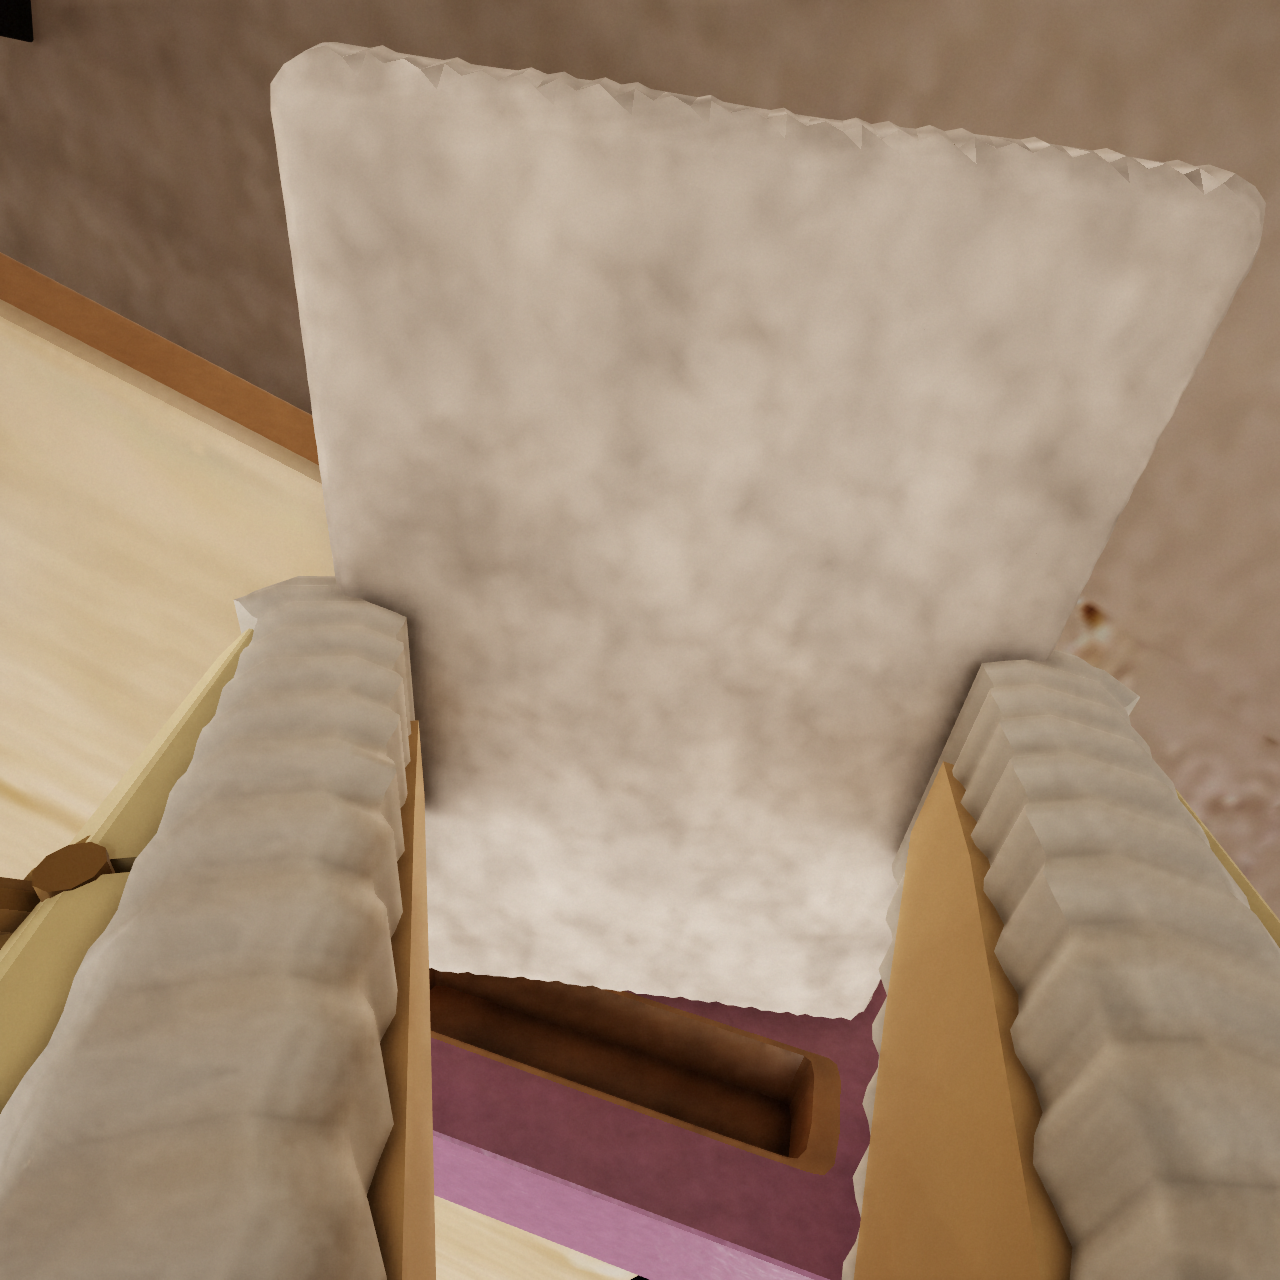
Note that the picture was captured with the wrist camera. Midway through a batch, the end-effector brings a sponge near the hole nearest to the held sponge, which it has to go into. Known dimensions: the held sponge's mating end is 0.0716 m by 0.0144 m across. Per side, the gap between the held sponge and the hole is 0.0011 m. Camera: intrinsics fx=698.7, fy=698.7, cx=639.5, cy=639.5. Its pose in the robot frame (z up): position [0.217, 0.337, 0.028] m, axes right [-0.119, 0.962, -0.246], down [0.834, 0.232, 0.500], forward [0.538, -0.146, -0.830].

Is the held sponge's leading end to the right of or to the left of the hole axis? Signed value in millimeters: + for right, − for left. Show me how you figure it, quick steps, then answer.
Leading end at (628, 958), hole at (599, 1037)
Gap along the axis ≈ 23.6 mm
Pushed straight in, it lands at (613, 1038)
Its miss has a component of 14.1 px right
Scale that way ≈ 5.79 px/mm
Offset = 14.1 / 5.79 = 2.4 mm
Answer: 2.4
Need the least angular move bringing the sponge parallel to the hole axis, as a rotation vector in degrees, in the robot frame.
[0, 0, -1]
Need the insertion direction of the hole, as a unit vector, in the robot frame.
[1.00, 0.00, 0.00]
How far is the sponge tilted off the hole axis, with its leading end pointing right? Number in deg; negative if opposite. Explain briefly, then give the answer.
Leading end at (628, 958)
50 mm back along its center line: (671, 703)
If it were straight, that would be at (676, 704)
The difference has a component of 4.5 px left
At about 8.61 px/mm, that's 4.5 / 8.61 = 0.5 mm
Its rear end leans asin(0.5 / 50) = 1° that way, so its leading end points right
Answer: 1
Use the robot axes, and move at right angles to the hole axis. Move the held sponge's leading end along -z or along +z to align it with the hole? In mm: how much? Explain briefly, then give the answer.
Move right ≈ -2.4 mm, along [0.00, 0.99, -0.11]
Move to the far side ≈ -0.3 mm, along [0.00, -0.11, -0.99]
z: -2.4 × -0.11 + -0.3 × -0.99 = 0.6 mm
Answer: 0.6 mm +z
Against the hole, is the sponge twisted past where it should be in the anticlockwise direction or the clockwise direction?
anticlockwise
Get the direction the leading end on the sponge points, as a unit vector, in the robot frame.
[1.00, 0.01, 0.00]
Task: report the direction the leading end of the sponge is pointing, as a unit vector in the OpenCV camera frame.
[-0.11, 0.84, 0.54]
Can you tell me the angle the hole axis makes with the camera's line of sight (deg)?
28
